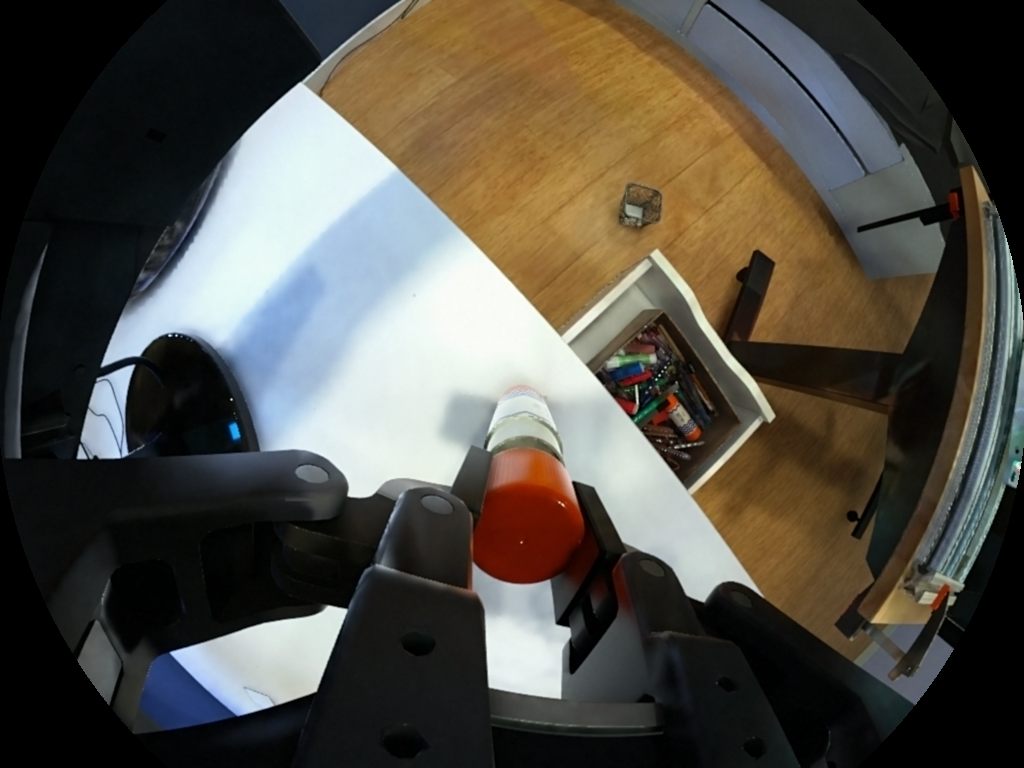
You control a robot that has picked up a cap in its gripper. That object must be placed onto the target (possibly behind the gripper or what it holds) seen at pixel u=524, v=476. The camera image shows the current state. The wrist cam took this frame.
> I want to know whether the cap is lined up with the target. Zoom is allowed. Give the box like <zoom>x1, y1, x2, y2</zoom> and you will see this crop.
<zoom>440, 340, 650, 550</zoom>
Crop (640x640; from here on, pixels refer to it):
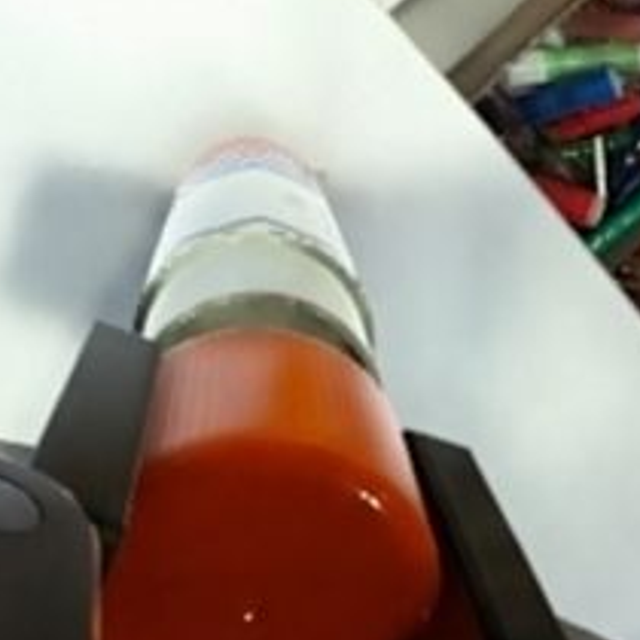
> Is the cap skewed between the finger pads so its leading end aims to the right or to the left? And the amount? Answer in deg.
right, 1°
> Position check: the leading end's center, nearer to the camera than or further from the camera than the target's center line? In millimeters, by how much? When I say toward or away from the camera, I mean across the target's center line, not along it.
further, 4.4 mm
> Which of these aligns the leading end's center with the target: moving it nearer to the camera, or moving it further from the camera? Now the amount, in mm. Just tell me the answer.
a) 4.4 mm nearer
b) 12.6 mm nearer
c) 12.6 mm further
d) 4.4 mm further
a
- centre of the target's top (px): (256, 414)
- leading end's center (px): (253, 467)
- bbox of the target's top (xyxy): [126, 290, 384, 528]
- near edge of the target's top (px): (252, 290)
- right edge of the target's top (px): (385, 409)
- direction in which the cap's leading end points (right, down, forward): [0.02, -0.13, 0.99]
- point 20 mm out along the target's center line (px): (259, 513)
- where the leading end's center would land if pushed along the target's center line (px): (253, 458)
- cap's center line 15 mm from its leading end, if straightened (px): (254, 546)
